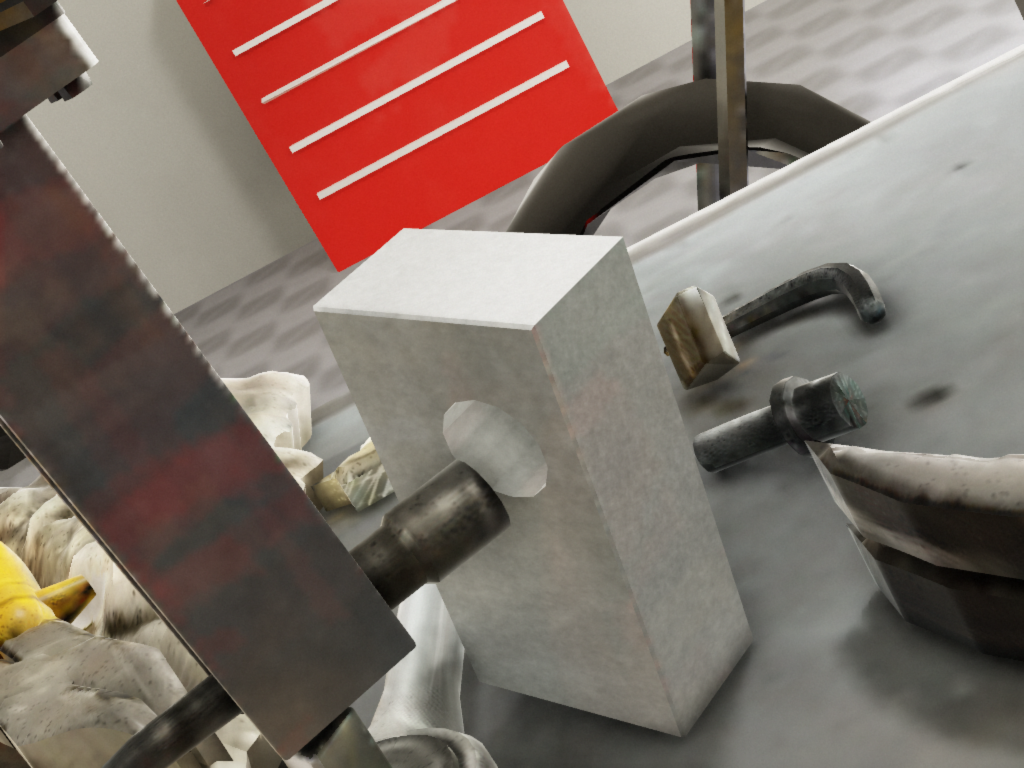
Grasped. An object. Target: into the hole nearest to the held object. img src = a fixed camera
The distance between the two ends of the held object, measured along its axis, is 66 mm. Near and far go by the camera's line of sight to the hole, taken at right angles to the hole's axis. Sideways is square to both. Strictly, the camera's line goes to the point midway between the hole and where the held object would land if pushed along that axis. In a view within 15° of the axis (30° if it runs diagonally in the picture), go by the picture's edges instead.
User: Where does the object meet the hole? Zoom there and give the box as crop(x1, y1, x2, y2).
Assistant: crop(310, 320, 640, 650)
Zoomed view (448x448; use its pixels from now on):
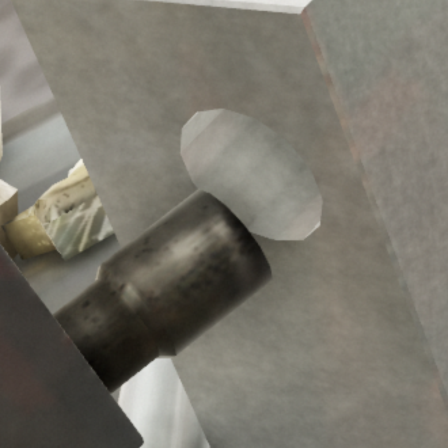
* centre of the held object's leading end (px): [233, 236]
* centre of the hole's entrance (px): [250, 176]
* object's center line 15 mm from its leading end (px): [125, 319]
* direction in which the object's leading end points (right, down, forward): [0.76, -0.57, 0.32]
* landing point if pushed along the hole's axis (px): [259, 207]
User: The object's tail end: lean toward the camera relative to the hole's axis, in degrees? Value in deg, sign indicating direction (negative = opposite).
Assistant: -17
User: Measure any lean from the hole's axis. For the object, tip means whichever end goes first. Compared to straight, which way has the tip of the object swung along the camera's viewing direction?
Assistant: Toward the camera
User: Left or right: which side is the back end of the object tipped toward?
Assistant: Left
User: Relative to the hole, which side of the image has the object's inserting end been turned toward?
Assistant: Right
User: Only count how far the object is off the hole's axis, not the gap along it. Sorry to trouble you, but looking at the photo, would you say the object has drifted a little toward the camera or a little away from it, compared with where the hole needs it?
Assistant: away
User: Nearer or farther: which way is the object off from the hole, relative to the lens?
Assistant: Farther
